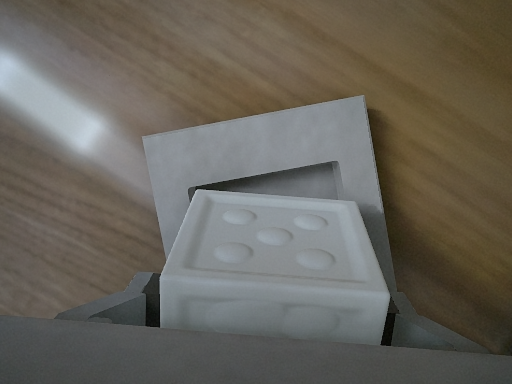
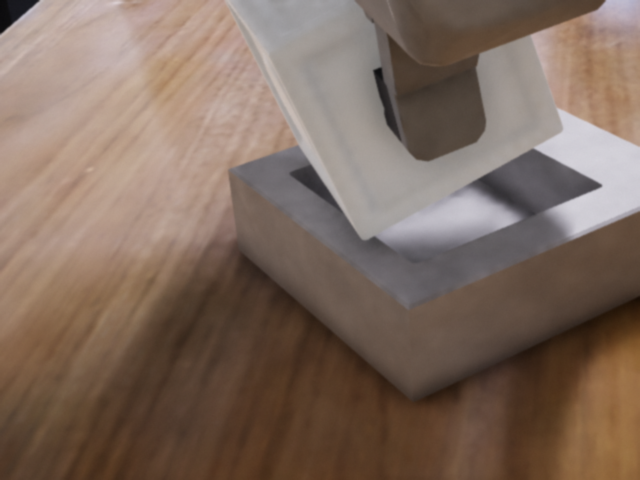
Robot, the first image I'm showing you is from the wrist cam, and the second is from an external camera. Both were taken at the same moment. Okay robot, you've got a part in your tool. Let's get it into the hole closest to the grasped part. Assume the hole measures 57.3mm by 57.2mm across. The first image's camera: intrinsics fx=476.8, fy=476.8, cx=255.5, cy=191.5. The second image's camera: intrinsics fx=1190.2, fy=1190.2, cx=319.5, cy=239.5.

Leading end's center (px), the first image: x=270, y=263
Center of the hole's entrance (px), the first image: x=276, y=249
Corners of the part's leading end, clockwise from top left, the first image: x=195, y=187, x=357, y=200, x=335, y=330, x=193, y=319
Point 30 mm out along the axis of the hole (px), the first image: x=278, y=267
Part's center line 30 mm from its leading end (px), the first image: x=268, y=317
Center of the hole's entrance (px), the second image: x=440, y=179
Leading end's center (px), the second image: x=424, y=141
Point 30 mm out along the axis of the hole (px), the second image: x=437, y=69
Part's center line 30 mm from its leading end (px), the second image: x=380, y=41
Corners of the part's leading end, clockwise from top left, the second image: x=300, y=149, x=475, y=53, x=566, y=132, x=364, y=244
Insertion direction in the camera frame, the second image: [0.08, 0.85, 0.51]
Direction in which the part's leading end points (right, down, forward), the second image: [0.39, 0.74, 0.55]
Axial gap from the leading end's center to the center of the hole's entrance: 10 mm
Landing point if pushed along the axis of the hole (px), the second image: x=425, y=178
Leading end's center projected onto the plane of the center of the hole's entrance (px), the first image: x=269, y=257
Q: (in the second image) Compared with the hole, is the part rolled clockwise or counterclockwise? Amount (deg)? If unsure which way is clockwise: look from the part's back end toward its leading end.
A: Clockwise, 15°
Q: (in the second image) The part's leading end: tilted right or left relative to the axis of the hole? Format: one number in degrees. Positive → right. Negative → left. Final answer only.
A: 18
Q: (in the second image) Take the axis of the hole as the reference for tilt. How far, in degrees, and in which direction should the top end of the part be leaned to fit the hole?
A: 18° to the right
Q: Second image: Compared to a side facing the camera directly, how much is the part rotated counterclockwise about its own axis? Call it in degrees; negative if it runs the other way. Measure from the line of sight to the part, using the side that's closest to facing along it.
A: 10
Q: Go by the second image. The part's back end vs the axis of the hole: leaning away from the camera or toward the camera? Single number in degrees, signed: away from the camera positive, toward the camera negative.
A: -7
